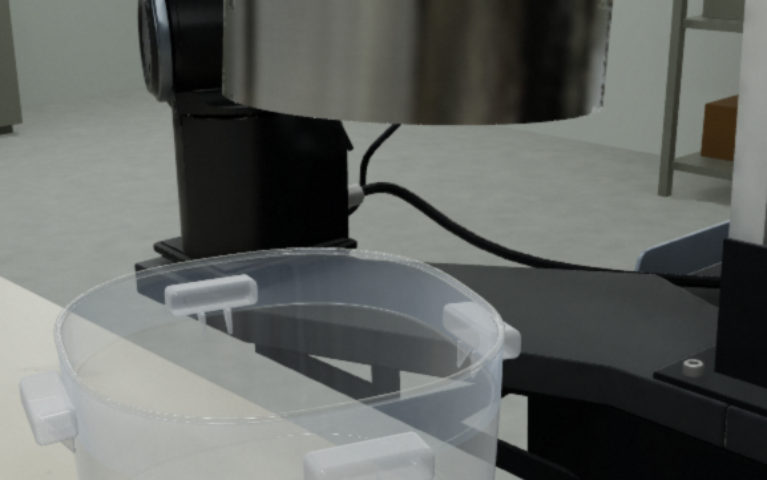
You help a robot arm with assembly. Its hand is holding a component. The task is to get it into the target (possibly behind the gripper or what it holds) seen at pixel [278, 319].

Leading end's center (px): (409, 95)
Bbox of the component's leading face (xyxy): [222, 72, 602, 125]
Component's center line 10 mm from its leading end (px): (412, 39)
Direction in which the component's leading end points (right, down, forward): [-0.02, 0.95, 0.31]
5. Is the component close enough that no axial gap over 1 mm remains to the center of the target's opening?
No
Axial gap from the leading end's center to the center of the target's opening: 34 mm
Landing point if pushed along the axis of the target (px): (409, 267)
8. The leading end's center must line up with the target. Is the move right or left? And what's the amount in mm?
24 mm left
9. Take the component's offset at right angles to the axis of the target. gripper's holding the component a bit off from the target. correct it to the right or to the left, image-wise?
to the left
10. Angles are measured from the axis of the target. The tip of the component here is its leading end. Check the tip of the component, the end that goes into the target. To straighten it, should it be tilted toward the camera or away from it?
Away from it
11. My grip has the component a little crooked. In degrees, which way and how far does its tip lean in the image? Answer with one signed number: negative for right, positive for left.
3°
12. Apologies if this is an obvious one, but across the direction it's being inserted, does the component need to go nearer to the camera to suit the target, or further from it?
nearer
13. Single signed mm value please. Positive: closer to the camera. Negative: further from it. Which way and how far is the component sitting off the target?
-27
